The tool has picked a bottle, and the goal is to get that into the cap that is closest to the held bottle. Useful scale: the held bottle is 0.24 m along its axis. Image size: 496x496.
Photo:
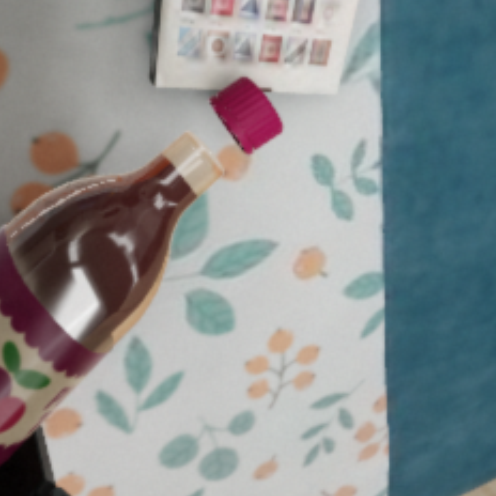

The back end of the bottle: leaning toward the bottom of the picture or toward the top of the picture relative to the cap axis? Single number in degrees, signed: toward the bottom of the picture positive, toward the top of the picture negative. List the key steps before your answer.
Leading end at (205, 151)
50 mm back along its center line: (118, 232)
If it were straight, that would be at (113, 217)
The difference has a component of 14.3 px toward the bottom of the picture
At about 2.35 px/mm, that's 14.3 / 2.35 = 6.1 mm
Its back end leans asin(6.1 / 50) = 7° that way, so its leading end points toward the top of the picture
Answer: 7
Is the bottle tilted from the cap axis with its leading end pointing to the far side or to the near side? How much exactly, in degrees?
far side, 13 degrees
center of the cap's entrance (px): (227, 127)
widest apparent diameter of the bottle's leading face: 57 px
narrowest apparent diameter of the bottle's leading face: 10 px
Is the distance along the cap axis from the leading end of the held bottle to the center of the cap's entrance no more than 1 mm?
no
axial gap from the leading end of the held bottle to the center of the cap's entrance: 14.7 mm
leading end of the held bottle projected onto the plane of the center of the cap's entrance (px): (231, 132)
